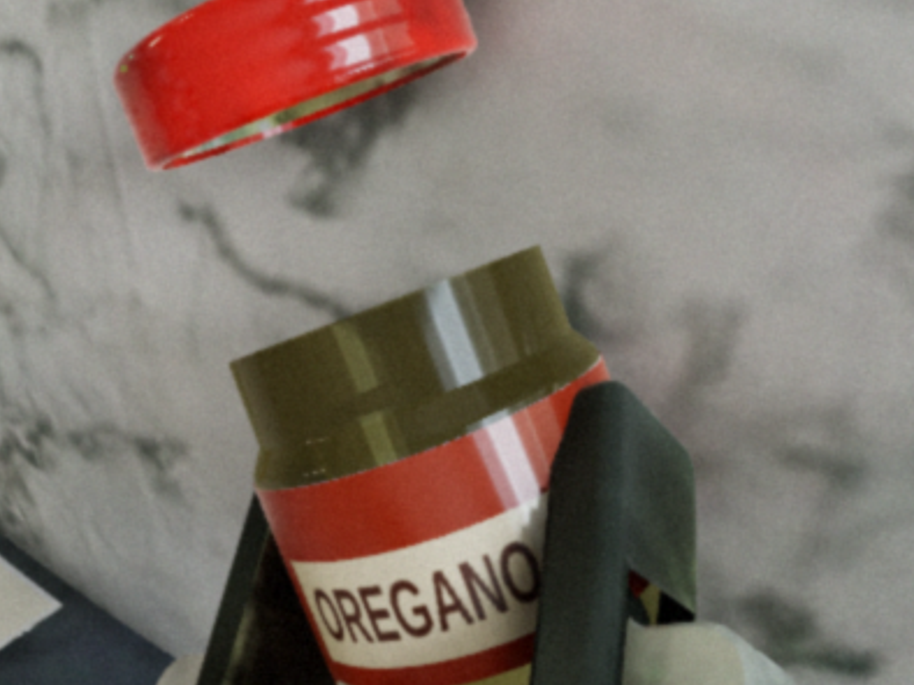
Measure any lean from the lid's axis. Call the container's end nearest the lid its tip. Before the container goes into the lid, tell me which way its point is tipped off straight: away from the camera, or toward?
Away
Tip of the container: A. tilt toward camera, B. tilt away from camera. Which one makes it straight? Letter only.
A
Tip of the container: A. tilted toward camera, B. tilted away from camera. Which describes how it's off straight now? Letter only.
B
